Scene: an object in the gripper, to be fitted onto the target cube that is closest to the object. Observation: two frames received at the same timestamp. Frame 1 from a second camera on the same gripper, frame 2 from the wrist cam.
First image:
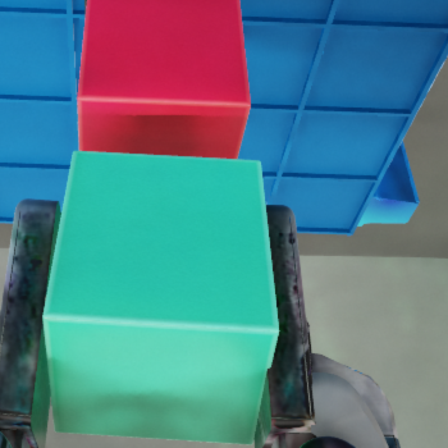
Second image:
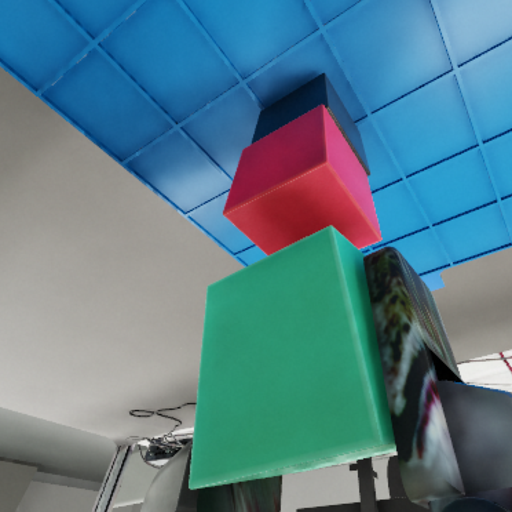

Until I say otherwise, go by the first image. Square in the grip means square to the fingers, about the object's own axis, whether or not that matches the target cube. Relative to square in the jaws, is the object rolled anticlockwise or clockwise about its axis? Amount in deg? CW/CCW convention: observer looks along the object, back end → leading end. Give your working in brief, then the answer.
Across its leading end, its midline runs from (75, 211) to (250, 221)
Square in the fingers, that would run from (76, 213) to (251, 220)
So it's rolled about 1° clockwise
Final answer: clockwise, 1°

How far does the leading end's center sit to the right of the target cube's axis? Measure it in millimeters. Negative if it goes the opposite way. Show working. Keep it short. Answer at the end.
Leading end at (163, 216), target cube at (159, 151)
Gap along the axis ≈ 16.9 mm
Pushed straight on, it lands at (162, 146)
Its miss has a component of 3.7 px to the right
Scale that way ≈ 4.62 px/mm
Offset = 3.7 / 4.62 = 0.8 mm
Final answer: 0.8

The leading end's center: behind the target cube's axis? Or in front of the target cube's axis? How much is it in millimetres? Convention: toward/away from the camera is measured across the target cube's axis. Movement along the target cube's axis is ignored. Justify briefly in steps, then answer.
The first image: leading end at (163, 216), target cube at (159, 151)
The second image: leading end at (306, 281), target cube at (305, 228)
Let g be the gap along the axis, d the offset away from the first image's camera, and s the offset to the right in the first image
s ≈ 0.8 mm
In the first image it looks 12.9 mm out along the axis: 0.83 g + 0.56 d = 12.9
In the second image it looks 13.7 mm out along the axis: 0.72 g - 0.55 d + 0.41 s = 13.7
Solving: g = 17.0 mm, d = -2.1 mm
Final answer: in front, 2.1 mm

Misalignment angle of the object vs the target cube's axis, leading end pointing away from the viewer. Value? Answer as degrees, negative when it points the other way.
11

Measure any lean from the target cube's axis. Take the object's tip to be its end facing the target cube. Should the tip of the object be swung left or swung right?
It should be swung left.

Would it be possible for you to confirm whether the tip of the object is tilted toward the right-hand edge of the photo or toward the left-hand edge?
It is tilted toward the right-hand edge.

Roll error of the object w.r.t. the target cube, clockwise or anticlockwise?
anticlockwise

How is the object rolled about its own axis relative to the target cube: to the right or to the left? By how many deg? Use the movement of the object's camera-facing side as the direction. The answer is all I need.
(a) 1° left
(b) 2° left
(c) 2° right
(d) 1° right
b
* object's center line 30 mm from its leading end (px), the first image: (157, 358)
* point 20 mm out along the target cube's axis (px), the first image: (159, 235)
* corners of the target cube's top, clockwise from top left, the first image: (76, 97), (252, 105), (229, 196), (79, 190)
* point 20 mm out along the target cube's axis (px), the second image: (304, 287)
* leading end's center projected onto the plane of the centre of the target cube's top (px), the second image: (307, 232)

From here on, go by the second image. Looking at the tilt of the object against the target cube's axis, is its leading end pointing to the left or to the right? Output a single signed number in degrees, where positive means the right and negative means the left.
-8

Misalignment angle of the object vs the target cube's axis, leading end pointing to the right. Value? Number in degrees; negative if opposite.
-8
